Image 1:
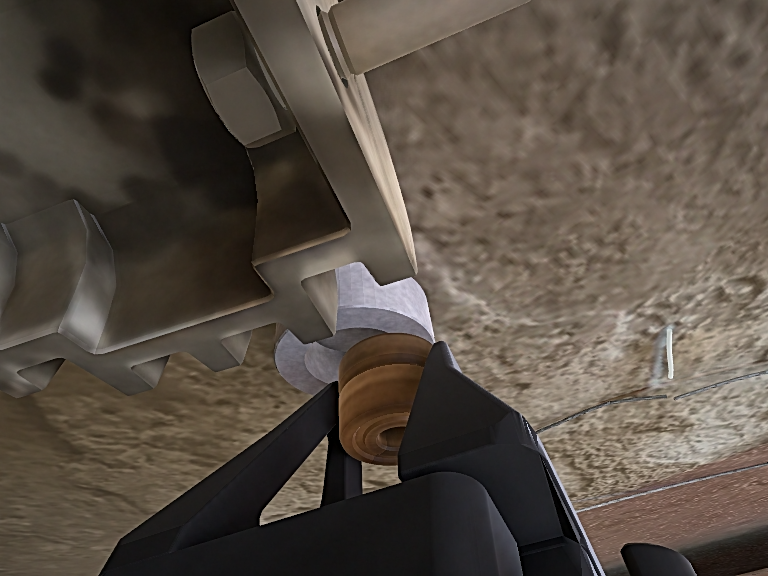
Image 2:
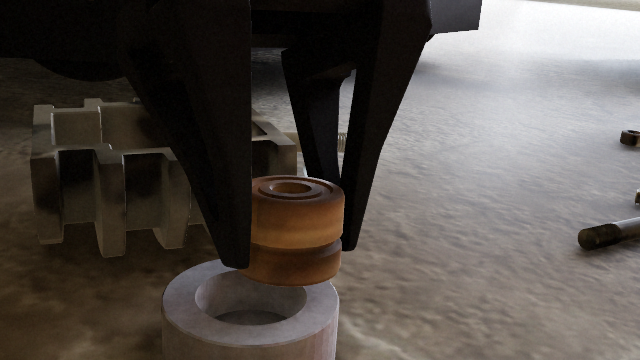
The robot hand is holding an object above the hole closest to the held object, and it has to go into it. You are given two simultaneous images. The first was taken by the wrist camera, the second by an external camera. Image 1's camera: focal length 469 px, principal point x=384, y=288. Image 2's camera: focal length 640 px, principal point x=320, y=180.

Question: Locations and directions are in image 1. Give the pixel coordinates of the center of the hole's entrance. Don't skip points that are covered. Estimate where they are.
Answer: x=356, y=359
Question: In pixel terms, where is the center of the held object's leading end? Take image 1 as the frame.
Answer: x=390, y=365
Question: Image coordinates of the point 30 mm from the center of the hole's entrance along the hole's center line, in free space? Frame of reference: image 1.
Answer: x=360, y=443
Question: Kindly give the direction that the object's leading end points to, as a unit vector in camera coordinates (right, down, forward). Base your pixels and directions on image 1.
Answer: [-0.08, -0.67, 0.74]
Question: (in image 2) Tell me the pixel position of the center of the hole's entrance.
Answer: x=251, y=294
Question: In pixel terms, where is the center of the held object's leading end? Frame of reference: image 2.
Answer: x=287, y=267
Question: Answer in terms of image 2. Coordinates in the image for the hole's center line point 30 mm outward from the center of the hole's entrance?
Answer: x=254, y=206
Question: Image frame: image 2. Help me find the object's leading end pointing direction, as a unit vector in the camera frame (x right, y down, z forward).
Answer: [-0.05, 0.97, 0.26]
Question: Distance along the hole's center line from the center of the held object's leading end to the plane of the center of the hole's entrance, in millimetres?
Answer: 7 mm
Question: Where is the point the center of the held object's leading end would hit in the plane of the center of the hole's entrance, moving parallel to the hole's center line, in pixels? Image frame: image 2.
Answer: x=286, y=287
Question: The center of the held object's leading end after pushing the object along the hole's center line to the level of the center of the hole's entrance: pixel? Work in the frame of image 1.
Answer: x=388, y=347
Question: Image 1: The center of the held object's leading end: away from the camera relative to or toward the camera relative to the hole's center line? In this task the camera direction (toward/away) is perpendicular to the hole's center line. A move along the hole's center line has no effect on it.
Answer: toward
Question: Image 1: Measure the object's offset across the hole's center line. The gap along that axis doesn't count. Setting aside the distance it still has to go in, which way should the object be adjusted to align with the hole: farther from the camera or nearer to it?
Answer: Farther
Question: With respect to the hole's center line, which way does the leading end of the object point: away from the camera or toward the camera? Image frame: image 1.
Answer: away
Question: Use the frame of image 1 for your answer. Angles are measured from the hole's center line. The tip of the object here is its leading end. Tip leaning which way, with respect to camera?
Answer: Away from the camera.
